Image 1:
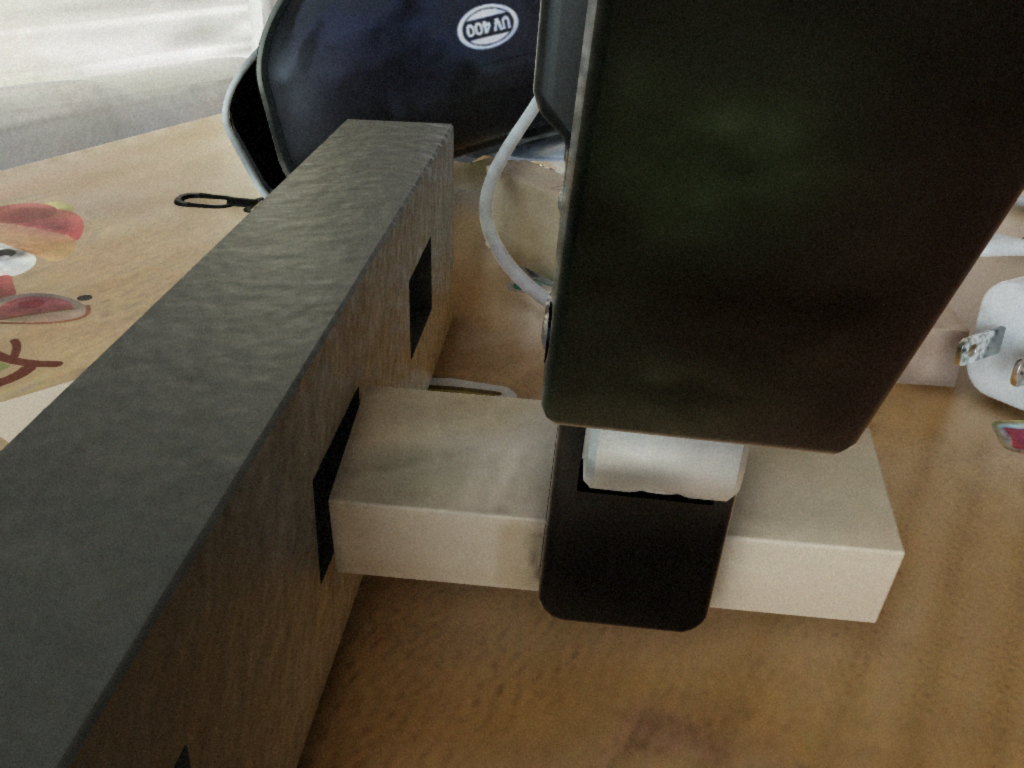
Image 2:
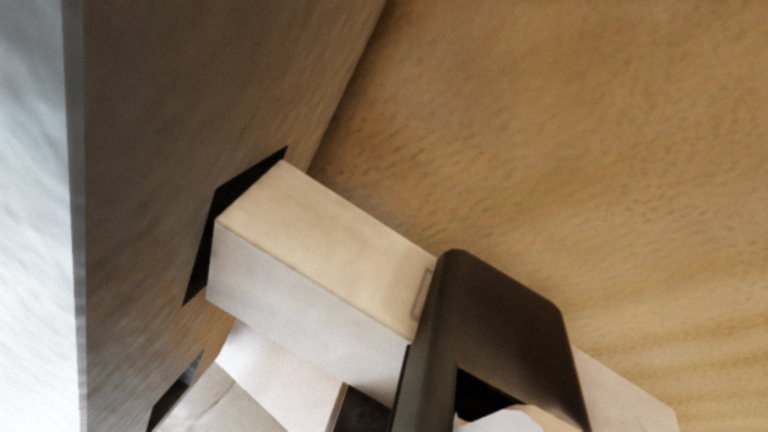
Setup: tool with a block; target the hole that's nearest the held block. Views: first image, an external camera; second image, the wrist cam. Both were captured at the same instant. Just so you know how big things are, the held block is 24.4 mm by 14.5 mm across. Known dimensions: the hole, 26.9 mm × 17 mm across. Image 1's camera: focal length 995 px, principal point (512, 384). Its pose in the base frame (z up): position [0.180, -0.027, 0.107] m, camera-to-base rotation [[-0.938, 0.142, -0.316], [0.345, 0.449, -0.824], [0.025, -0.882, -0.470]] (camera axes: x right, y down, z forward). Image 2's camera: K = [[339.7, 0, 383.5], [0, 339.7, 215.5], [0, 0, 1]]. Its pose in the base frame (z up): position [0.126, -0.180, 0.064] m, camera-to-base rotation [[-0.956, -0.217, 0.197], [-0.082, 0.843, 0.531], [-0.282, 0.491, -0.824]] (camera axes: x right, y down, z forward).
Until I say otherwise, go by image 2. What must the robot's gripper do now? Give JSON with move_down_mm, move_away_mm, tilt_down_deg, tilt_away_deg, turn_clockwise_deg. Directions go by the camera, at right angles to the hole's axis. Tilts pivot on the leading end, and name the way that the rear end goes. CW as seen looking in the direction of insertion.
{"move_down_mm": -0.3, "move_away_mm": 0.7, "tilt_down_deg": 1, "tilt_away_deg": -1, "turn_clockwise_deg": 12}
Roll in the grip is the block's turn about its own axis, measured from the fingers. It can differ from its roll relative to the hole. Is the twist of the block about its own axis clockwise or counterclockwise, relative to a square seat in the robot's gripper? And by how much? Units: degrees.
counterclockwise, 10 degrees
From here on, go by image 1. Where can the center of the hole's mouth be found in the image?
(340, 479)
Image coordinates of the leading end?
(351, 475)
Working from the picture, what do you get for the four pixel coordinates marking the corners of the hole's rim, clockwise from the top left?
(358, 385), (363, 479), (320, 585), (312, 480)
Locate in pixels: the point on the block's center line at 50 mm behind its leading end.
(698, 506)
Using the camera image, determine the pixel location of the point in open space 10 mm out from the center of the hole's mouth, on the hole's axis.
(409, 484)
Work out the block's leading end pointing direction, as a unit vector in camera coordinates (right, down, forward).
[-1.00, -0.08, 0.05]
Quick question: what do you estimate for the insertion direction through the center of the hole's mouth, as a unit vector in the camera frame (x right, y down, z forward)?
[-1.00, -0.06, 0.06]
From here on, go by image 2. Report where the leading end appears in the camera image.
(240, 232)
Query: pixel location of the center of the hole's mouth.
(234, 226)
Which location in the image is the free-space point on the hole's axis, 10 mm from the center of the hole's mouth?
(287, 261)
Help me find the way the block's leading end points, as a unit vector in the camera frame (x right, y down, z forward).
[-0.84, -0.54, -0.07]
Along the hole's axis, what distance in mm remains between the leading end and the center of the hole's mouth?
1.5 mm
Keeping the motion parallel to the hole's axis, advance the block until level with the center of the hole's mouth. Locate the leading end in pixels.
(232, 227)
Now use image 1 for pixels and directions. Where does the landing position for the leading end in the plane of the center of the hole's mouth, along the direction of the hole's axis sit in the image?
(341, 474)
